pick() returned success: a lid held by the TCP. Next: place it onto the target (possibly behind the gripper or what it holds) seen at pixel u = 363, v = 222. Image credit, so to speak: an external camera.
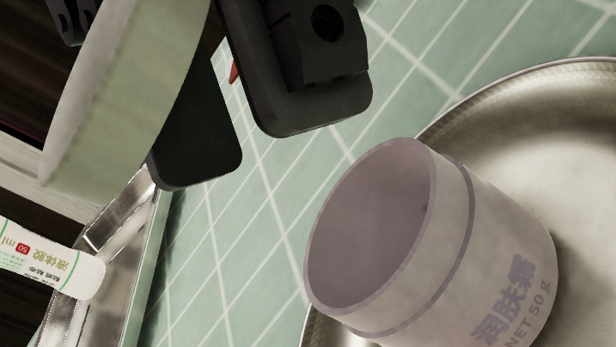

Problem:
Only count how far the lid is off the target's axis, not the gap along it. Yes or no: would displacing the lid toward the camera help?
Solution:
Yes
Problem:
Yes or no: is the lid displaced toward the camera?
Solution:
No
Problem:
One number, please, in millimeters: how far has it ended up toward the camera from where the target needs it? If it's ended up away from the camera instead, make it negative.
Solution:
-2 mm
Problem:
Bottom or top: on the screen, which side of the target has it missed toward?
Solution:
top
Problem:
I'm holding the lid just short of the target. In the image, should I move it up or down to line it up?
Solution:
down
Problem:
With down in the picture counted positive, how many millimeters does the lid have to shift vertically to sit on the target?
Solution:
4 mm
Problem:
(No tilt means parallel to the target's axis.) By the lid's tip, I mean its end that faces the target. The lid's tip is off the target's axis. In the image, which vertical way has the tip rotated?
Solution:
Up
